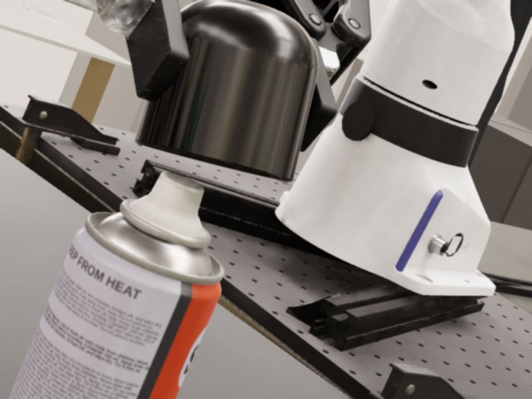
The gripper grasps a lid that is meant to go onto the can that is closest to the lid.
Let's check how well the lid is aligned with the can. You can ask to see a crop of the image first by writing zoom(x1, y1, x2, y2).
zoom(100, 0, 380, 280)
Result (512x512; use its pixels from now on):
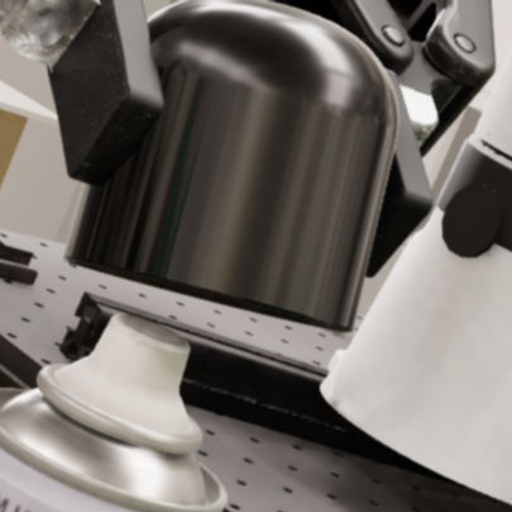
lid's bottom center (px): (207, 296)
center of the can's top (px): (152, 329)
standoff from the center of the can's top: 10.9 mm
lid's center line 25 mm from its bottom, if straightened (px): (261, 168)
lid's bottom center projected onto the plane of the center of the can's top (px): (184, 352)
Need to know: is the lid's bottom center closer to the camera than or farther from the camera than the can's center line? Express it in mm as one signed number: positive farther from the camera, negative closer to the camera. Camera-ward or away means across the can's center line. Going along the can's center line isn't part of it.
-7.7
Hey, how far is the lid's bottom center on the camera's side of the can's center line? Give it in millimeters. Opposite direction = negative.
+7.7
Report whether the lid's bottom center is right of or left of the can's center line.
right
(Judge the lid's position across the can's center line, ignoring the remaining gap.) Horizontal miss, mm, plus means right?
6.8 mm
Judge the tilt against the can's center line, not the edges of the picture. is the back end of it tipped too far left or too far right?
left
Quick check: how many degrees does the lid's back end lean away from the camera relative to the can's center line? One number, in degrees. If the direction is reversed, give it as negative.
+12.2
